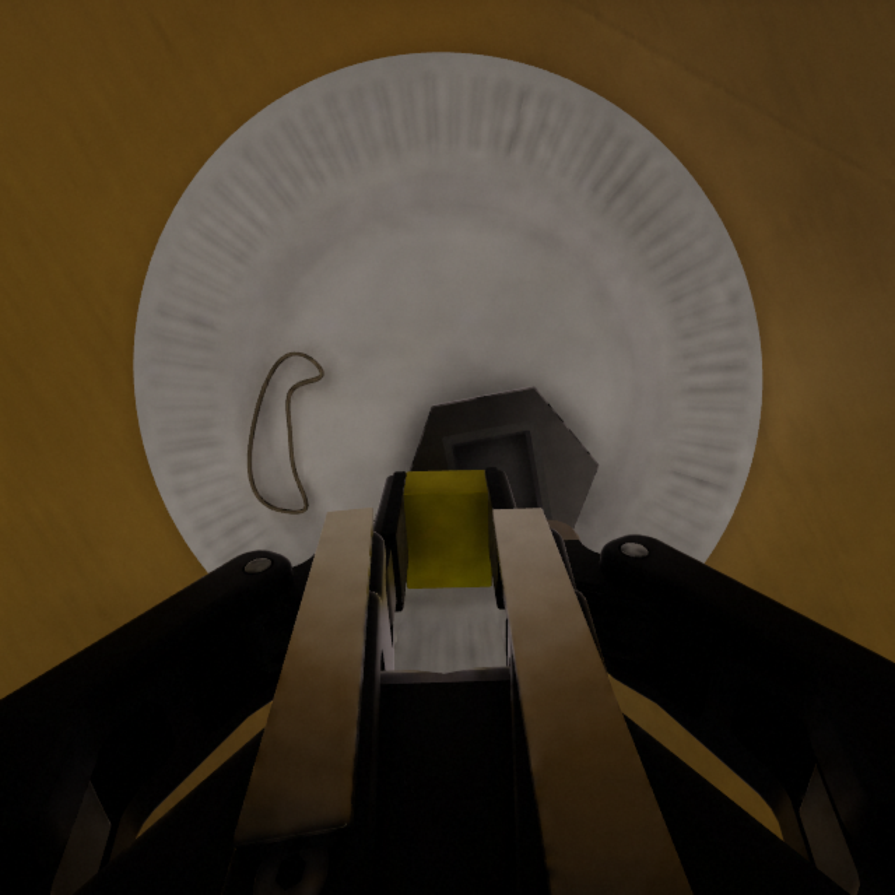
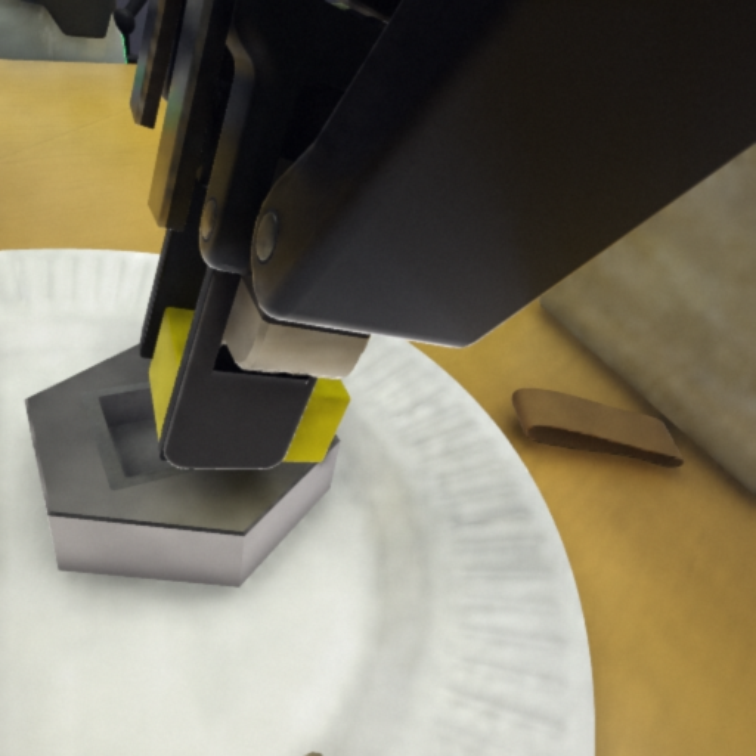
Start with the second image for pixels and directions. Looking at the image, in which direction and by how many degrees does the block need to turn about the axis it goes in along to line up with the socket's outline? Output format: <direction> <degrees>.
counterclockwise 9
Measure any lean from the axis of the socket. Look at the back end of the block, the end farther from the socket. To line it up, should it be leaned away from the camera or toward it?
Toward it
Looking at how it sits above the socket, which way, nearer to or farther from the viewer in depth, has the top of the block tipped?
Away from the viewer
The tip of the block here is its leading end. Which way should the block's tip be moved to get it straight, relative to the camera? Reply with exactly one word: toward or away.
away
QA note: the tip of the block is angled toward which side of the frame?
Left
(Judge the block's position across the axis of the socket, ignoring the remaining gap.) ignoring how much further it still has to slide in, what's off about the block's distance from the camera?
it's too close
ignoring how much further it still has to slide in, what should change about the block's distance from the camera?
make it farther
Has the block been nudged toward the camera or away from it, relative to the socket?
Toward it
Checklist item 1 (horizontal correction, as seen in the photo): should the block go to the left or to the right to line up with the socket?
Left
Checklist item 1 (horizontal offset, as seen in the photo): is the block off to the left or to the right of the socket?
Right
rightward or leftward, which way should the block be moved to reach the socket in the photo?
leftward
